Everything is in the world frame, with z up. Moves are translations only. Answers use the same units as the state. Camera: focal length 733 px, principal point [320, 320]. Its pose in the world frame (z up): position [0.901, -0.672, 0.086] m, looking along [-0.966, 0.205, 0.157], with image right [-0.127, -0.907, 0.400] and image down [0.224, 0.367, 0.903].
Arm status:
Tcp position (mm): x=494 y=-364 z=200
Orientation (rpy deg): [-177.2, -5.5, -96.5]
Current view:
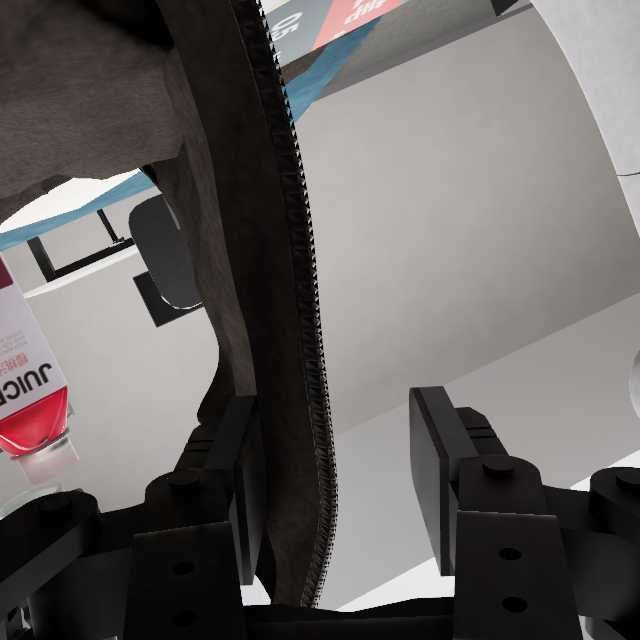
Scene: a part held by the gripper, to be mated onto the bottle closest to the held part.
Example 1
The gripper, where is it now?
x=494 y=-364 z=200
